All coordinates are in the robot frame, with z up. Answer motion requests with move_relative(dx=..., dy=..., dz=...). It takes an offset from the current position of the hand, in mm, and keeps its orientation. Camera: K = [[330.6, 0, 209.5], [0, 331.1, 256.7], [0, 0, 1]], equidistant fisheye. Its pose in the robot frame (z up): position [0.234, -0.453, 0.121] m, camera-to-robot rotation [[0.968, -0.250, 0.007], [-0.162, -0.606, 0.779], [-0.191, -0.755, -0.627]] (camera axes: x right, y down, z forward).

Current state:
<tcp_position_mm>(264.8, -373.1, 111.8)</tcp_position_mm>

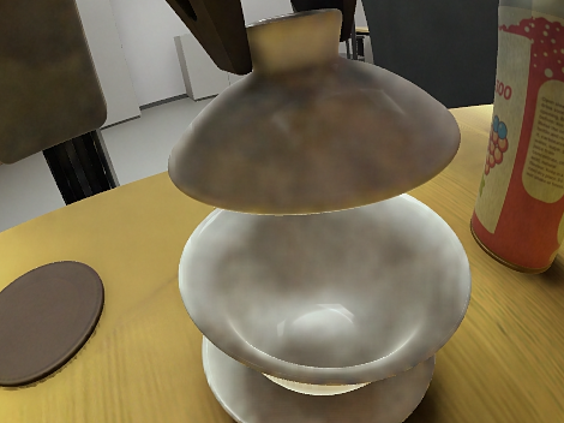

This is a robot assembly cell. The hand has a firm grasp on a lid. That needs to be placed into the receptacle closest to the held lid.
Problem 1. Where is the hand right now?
(264.8, -373.1, 111.8)
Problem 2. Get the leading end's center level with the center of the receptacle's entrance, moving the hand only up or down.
move_relative(dx=0.0, dy=0.0, dz=-33.3)
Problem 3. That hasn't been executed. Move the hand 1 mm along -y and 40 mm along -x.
move_relative(dx=-40.0, dy=-1.0, dz=0.0)
